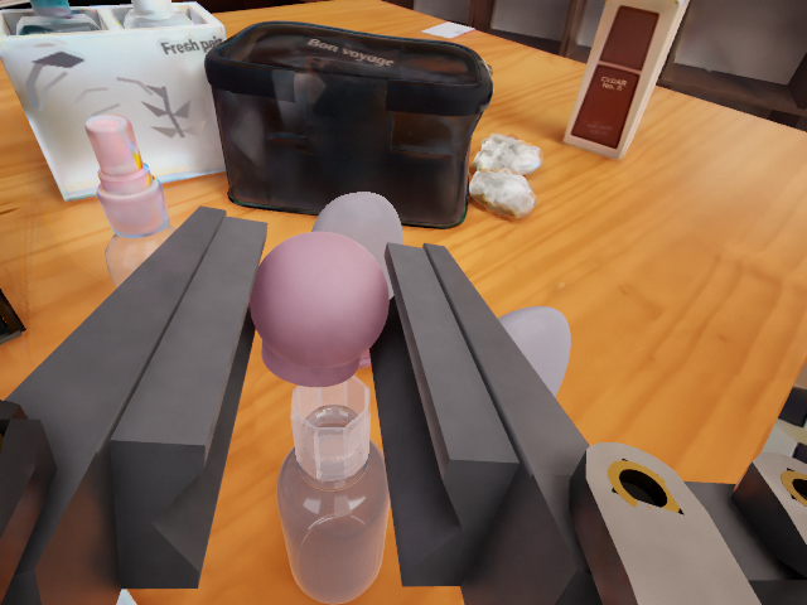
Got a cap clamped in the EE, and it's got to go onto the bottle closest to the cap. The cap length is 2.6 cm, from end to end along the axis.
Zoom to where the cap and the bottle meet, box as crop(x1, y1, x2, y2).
crop(170, 140, 510, 480)
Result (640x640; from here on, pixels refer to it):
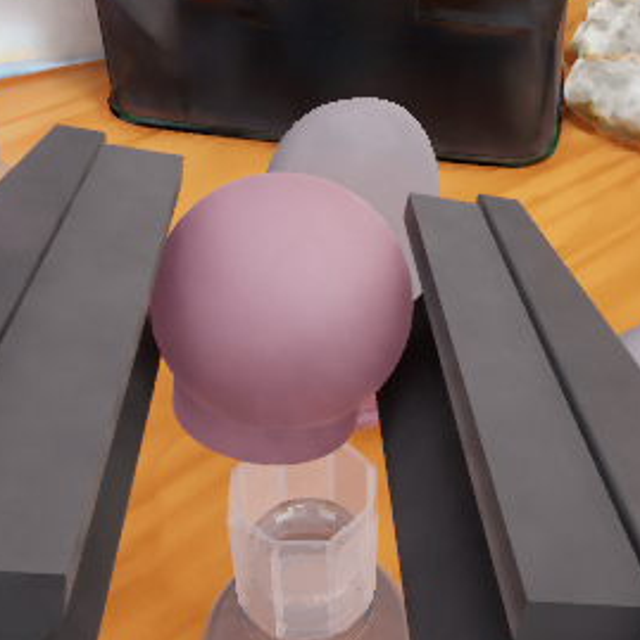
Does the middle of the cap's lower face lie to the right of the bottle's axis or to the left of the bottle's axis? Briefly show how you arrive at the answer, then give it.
Leading end at (266, 406), bottle at (303, 486)
Gap along the axis ≈ 16.3 mm
Pushed straight on, it lands at (273, 498)
Its miss has a component of 31.1 px left
Scale that way ≈ 8.6 px/mm
Offset = 31.1 / 8.6 = 3.6 mm
Answer: Left
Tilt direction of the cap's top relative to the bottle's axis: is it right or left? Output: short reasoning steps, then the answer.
Leading end at (266, 406)
20 mm back along its center line: (295, 239)
If it were straight, that would be at (255, 260)
The difference has a component of 41.6 px right
At about 10.95 px/mm, that's 41.6 / 10.95 = 3.8 mm
Its top leans asin(3.8 / 20) = 11° that way, so its leading end points left
Answer: Right
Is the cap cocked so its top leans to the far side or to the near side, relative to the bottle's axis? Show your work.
If it were straight, the cap would be seen about 41° from end-on
It's seen about 53° from end-on
Its top leans 53 - 41 = 12° to the far side, so its leading end points to the near side
Answer: Far side
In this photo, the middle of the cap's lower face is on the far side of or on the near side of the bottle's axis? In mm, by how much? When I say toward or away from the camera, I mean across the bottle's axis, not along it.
1.3 mm to the near side
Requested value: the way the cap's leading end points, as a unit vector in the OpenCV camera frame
[-0.23, 0.85, 0.48]
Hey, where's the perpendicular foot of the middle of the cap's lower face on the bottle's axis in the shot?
(300, 395)
